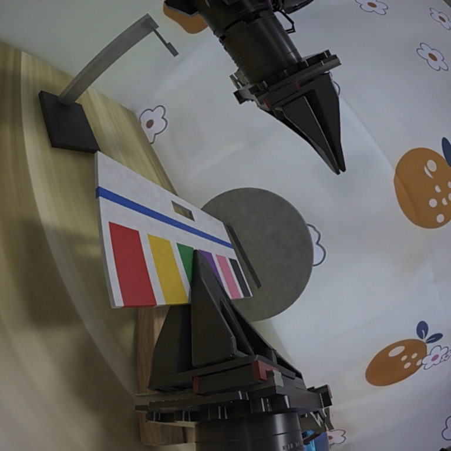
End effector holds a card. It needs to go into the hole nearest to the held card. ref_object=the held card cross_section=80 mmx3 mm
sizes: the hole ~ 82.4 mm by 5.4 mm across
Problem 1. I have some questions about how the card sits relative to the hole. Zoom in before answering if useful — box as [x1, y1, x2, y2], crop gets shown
[60, 170, 300, 410]
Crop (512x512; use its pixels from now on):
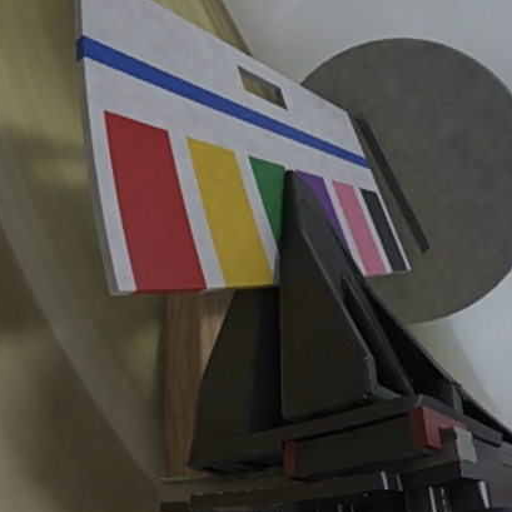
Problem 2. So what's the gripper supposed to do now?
Swing the card's rear end 6 degrees right and 8 degrees down in the image, pivoting on its leading end. Move the card 1.7 mm left and 2.2 mm up in the image. Then guide it straight in.
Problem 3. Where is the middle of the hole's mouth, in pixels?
[391, 181]
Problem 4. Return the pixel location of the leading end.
[374, 188]
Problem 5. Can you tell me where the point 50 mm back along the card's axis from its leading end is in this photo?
[321, 173]
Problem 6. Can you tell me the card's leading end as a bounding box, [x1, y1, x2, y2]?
[342, 112, 410, 271]
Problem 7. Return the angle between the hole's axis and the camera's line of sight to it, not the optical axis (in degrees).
15 degrees
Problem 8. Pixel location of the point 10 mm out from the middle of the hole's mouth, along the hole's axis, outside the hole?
[386, 182]
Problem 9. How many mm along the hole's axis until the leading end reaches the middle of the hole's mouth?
Unclear at this size: roughly 19 to 46 mm. A closer look would help.
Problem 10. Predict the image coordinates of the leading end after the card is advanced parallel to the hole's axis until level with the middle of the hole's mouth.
[395, 186]
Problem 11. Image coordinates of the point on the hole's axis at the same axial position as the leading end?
[371, 183]
